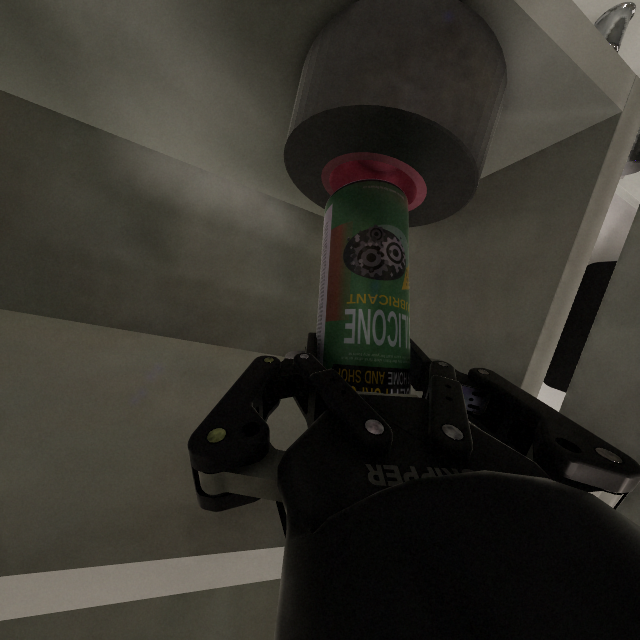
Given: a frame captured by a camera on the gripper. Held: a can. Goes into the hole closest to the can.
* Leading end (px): (364, 210)
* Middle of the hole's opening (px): (371, 190)
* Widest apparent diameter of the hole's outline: 88 px
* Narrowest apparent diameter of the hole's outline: 50 px
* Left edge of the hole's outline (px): (329, 181)
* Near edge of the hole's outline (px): (379, 161)
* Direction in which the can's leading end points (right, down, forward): [0.06, -0.98, 0.18]
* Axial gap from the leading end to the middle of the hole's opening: 13.8 mm
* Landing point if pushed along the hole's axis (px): (369, 192)
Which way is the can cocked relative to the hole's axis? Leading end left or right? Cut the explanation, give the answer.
Left
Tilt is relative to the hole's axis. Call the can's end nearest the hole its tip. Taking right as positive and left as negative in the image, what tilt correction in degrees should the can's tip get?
12°
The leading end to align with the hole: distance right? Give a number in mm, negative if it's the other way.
0.8
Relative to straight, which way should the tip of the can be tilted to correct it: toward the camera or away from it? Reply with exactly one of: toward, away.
toward
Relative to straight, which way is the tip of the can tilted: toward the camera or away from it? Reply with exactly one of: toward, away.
away
